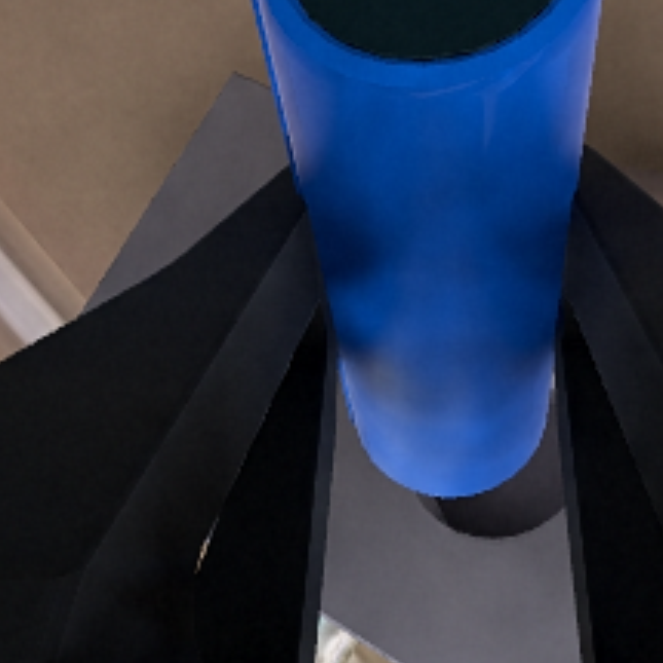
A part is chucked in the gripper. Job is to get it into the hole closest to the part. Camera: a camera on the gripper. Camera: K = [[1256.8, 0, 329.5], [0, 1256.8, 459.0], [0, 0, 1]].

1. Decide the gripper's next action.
Tilt the part's back end 12° to the left and 6° toward the bottom of the picture, pivoting on its leading end. Move the part 4.8 mm toward the top of the picture. Then guide it straight in.

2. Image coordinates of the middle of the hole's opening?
[493, 447]

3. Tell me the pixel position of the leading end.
[447, 412]

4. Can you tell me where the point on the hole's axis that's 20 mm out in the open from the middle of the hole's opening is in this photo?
[462, 406]

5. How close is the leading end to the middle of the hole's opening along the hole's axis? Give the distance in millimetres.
33.1 mm

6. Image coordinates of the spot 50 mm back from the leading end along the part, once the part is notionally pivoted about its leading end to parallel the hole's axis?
[306, 236]
